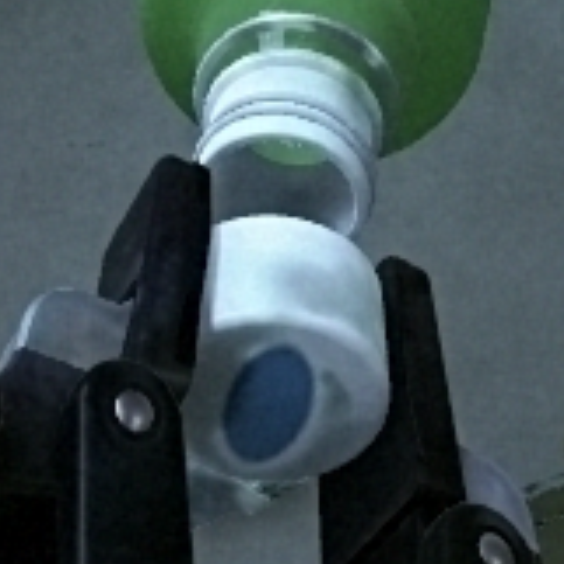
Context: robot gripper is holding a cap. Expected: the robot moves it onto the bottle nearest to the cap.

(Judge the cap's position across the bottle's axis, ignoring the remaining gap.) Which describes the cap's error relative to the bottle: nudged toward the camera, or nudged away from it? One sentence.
It's nudged away from the camera.
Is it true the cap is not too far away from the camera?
No
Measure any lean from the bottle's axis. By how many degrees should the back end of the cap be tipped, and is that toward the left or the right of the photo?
5.8°, toward the left.
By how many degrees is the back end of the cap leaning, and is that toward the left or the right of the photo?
5.8°, toward the right.
